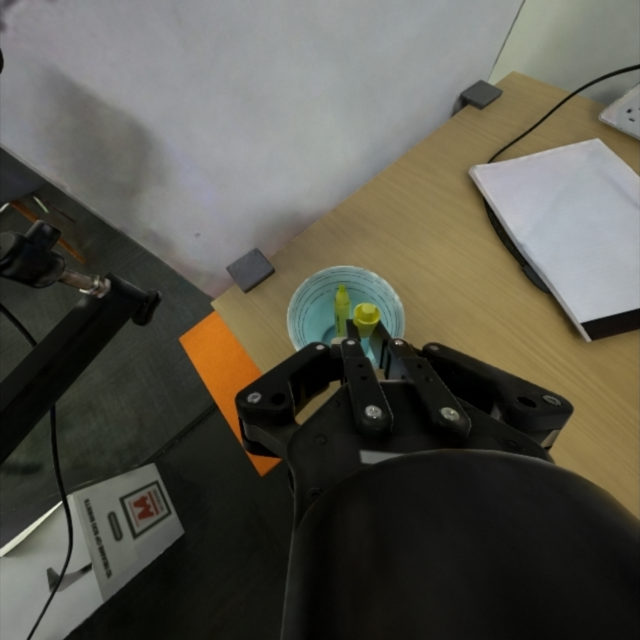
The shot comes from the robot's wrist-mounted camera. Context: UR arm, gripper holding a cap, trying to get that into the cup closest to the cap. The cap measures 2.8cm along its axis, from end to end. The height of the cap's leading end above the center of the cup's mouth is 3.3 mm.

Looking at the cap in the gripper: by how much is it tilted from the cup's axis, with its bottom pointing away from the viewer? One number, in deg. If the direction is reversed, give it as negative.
-16

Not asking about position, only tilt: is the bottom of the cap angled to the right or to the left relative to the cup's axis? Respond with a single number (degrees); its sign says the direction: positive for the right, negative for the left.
-2

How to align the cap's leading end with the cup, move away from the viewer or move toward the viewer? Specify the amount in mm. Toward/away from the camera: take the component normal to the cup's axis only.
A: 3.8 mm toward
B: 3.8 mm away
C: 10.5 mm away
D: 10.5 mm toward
C

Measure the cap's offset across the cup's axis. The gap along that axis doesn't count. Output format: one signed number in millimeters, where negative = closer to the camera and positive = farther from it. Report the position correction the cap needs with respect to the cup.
10.5

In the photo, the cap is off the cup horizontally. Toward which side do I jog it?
The left side
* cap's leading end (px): (362, 330)
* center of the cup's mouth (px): (344, 316)
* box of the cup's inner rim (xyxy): [290, 268, 401, 372]
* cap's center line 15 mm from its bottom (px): (365, 319)
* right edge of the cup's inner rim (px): (401, 323)
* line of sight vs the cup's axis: 20°
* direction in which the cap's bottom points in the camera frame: [0.01, 0.56, 0.83]
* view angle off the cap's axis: 33°
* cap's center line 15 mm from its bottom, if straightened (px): (364, 324)
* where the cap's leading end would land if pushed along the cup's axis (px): (362, 331)
